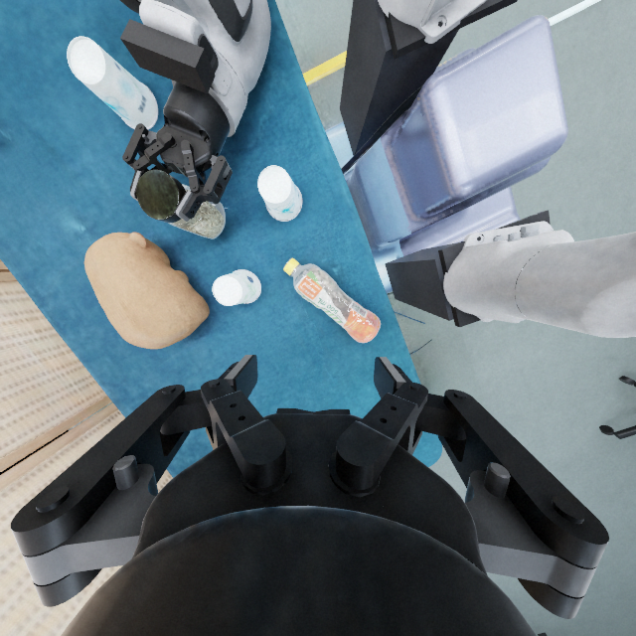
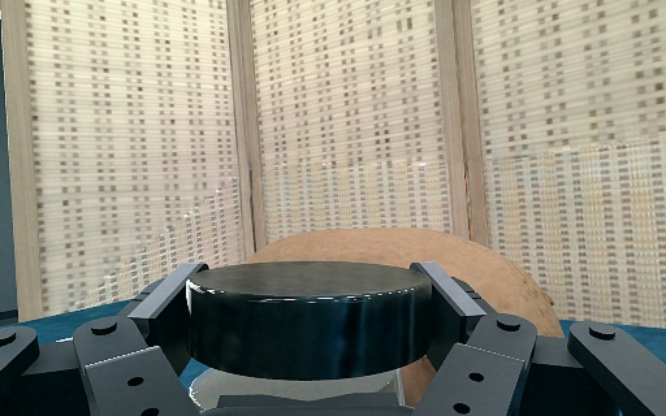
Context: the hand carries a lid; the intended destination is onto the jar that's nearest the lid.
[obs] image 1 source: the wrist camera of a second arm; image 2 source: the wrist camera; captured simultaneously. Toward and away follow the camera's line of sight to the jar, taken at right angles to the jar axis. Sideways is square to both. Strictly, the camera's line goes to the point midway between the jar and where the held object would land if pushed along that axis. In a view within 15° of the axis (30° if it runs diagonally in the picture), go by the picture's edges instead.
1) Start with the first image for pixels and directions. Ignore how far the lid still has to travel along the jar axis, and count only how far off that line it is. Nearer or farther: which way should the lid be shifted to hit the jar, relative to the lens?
Nearer
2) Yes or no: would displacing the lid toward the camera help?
Yes
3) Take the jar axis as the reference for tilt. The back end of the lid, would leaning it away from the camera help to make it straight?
No
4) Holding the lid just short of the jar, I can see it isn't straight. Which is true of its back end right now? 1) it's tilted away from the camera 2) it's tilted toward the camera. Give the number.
1
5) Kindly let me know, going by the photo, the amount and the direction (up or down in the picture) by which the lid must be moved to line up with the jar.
Down, 2.5 mm
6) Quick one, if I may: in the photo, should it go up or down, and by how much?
Down, 2.5 mm
